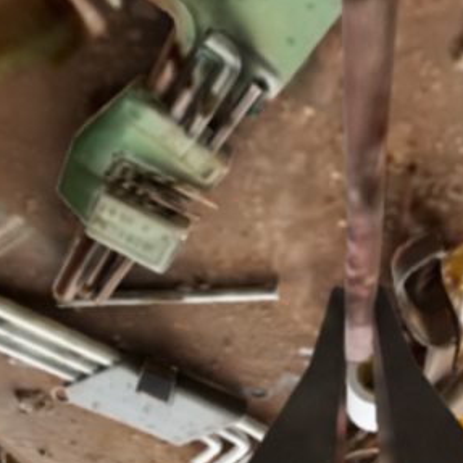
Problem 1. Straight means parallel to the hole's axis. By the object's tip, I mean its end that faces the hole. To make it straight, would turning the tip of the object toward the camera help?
No
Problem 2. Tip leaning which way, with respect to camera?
Toward the camera.
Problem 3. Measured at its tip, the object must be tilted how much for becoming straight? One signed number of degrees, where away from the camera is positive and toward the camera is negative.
+4.1°
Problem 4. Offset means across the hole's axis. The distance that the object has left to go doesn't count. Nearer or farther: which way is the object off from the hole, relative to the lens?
Nearer
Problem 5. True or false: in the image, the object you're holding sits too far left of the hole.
True
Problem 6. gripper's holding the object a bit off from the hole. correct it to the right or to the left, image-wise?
to the right
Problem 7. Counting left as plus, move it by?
-7.5 mm
